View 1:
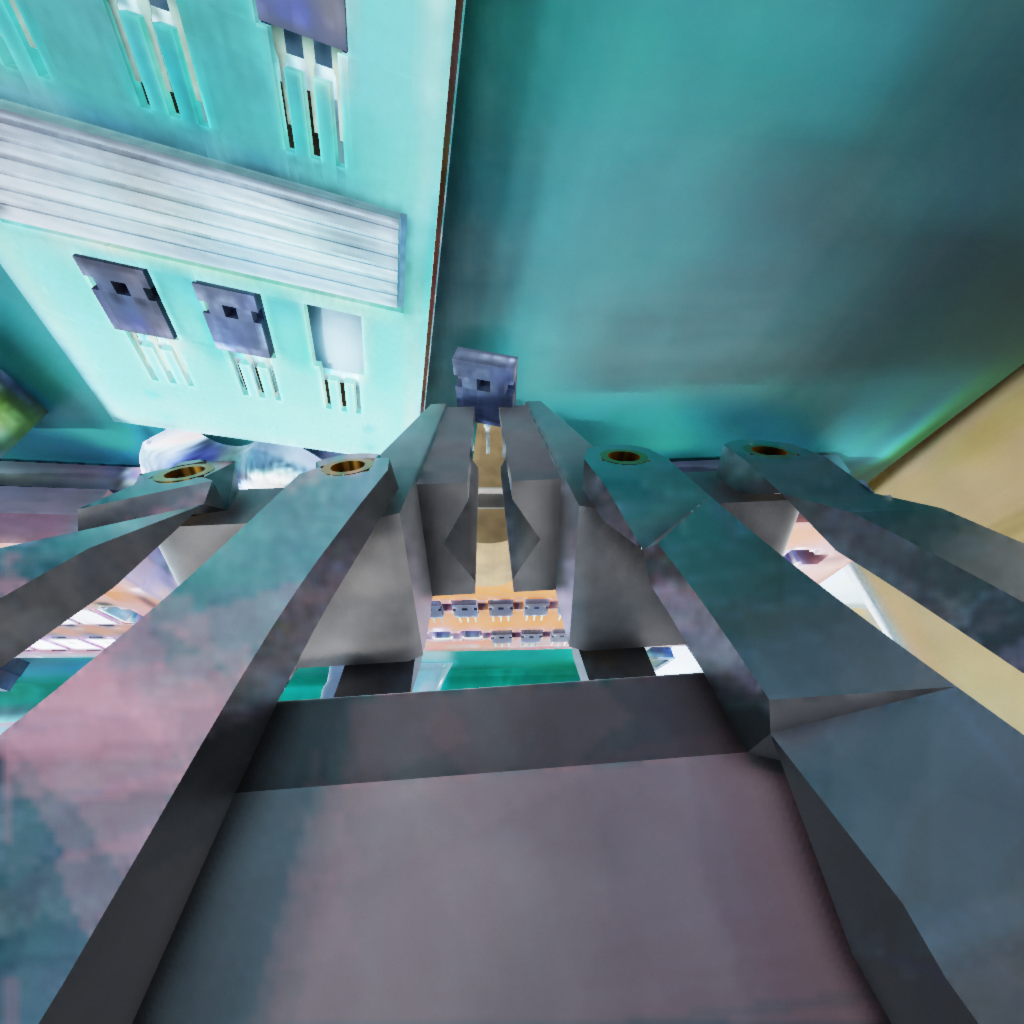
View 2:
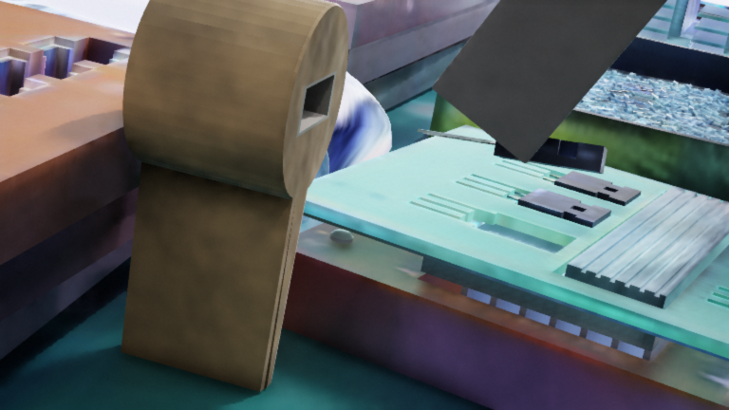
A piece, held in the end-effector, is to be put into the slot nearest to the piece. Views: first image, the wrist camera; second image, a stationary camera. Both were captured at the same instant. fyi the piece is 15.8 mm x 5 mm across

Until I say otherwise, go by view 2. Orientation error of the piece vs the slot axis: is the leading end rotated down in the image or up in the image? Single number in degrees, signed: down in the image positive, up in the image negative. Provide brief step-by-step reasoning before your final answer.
Leading end at [422, 131]
30 mm back along its center line: [570, 154]
If it were straight, that would be at [568, 166]
The difference has a component of 11.5 px up in the image
At about 5.07 px/mm, that's 11.5 / 5.07 = 2.3 mm
Its rear end leans asin(2.3 / 30) = 4° that way, so its leading end points down in the image
=> 4
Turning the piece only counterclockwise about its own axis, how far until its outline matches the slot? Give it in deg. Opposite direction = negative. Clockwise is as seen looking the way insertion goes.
14
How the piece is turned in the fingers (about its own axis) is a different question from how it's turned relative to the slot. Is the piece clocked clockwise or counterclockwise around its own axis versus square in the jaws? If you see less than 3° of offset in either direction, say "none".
Clockwise
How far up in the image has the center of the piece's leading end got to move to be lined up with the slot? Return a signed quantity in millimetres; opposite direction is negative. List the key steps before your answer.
Leading end at [422, 131], slot at [317, 102]
Gap along the axis ≈ 22.8 mm
Pushed straight in, it lands at [316, 106]
Its miss has a component of 3.9 px down in the image
Scale that way ≈ 4.87 px/mm
Offset = 3.9 / 4.87 = 0.8 mm
=> 0.8
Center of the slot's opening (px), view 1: [488, 497]
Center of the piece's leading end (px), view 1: [488, 453]
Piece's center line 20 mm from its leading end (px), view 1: [486, 407]
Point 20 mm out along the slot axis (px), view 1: [487, 461]
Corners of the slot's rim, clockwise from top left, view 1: [462, 488], [514, 488], [515, 507], [461, 507]
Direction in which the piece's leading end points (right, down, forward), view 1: [-0.03, 0.53, 0.85]
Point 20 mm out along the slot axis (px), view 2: [410, 124]
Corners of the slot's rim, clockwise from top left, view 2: [306, 88], [334, 74], [327, 115], [299, 133]
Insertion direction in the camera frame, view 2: [-0.95, -0.24, 0.20]
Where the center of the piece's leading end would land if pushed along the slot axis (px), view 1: [489, 496]
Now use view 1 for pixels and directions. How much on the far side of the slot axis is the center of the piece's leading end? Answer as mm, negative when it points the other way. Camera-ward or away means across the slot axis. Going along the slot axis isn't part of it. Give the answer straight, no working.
0.7
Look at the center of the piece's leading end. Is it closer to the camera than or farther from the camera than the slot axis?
Farther
